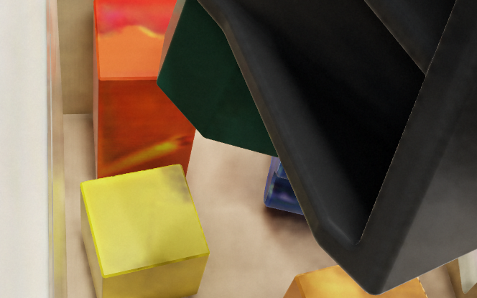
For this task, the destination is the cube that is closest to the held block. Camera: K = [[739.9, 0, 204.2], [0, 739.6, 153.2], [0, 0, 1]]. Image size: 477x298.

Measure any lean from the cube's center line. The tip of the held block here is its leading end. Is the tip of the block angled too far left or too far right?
Too far left
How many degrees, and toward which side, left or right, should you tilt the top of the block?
9 degrees, left
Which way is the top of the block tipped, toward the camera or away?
away
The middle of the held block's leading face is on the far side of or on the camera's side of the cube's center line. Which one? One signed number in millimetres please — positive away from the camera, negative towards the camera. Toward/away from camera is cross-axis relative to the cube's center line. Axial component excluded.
4.3
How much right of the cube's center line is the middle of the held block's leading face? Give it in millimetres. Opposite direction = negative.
17.1
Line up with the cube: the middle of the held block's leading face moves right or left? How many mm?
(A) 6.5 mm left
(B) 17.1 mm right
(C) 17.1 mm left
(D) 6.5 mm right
C
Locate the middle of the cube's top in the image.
(144, 216)
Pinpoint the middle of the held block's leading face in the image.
(245, 83)
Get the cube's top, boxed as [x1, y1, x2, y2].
[78, 161, 211, 278]
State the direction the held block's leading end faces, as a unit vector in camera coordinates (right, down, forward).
[-0.30, 0.62, 0.73]
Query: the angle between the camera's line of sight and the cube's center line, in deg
28
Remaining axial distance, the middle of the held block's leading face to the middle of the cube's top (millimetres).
59.3 mm
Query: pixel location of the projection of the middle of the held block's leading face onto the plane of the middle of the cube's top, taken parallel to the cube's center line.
(208, 215)
